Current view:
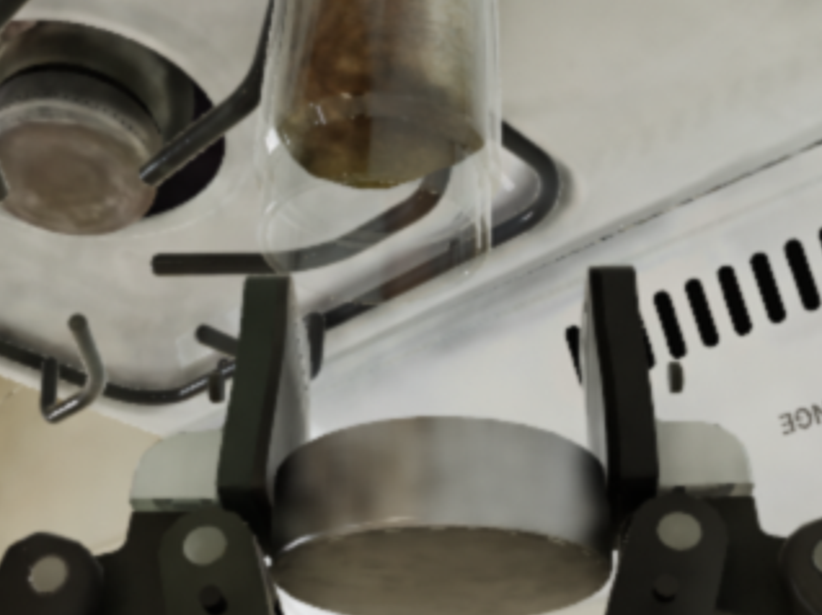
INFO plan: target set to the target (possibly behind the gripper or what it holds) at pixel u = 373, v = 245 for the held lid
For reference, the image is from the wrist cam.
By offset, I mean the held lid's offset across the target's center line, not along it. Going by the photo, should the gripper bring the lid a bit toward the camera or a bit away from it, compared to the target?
A bit away from the camera, 13.8 mm.
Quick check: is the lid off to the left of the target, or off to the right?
It's off to the right.
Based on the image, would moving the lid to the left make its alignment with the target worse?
No
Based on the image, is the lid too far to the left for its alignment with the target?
No
